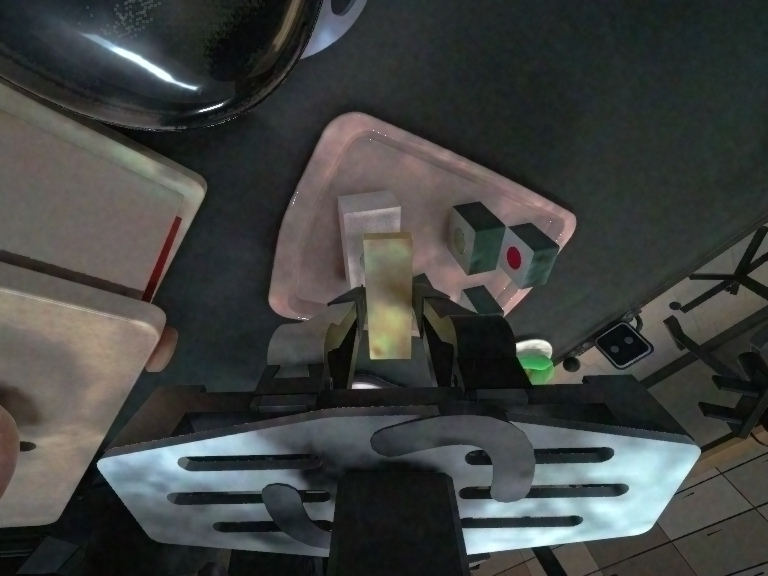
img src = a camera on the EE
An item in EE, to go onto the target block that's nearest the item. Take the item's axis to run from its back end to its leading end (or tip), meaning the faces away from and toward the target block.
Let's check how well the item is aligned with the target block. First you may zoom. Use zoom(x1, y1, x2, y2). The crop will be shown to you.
zoom(290, 230, 460, 400)
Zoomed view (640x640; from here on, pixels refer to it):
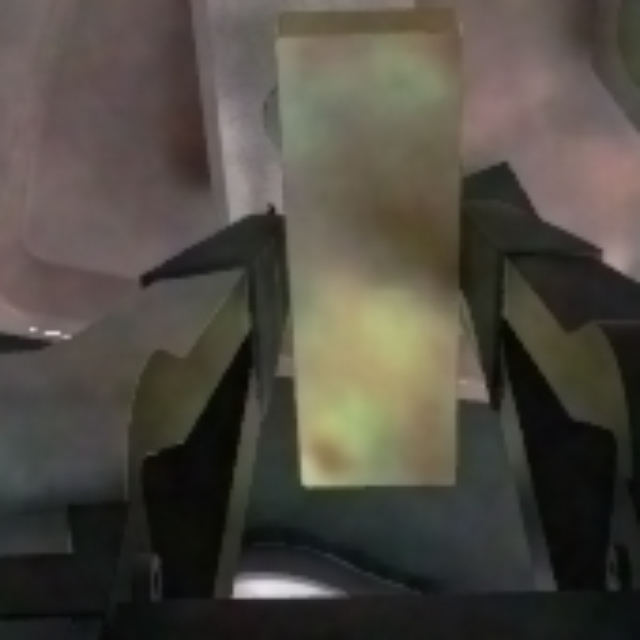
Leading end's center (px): (373, 250)
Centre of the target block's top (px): (317, 113)
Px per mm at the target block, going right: 5.8
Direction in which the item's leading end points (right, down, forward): [0.01, -0.48, 0.88]
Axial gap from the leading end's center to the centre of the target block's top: 36 mm
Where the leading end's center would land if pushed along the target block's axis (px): (316, 112)
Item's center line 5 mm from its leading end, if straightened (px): (382, 272)

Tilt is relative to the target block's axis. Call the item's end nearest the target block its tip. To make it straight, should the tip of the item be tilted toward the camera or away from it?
The tip should be tilted 17.1° toward the camera.

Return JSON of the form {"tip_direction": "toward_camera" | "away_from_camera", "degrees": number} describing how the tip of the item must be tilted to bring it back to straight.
{"tip_direction": "toward_camera", "degrees": 17.1}

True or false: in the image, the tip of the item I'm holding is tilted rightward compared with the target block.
True

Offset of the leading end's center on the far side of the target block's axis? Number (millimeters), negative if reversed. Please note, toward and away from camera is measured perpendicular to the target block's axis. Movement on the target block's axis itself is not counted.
0
